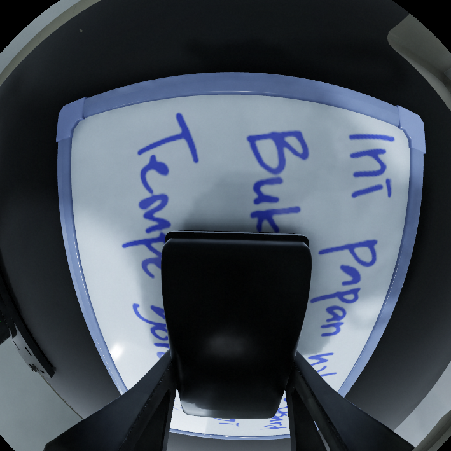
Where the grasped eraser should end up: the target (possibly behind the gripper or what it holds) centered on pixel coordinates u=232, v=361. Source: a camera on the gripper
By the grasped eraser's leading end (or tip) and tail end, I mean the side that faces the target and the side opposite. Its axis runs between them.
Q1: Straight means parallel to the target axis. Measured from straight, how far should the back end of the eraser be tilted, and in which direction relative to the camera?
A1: 5°, away from the camera
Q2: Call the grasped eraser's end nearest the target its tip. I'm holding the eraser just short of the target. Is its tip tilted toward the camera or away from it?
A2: Away from the camera.
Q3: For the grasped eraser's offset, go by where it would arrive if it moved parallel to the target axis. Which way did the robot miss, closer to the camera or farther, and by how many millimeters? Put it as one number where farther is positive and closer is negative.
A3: -24 mm
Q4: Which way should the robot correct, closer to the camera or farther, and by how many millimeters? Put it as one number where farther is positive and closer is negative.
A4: +24 mm
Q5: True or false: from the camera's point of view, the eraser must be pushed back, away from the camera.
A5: True
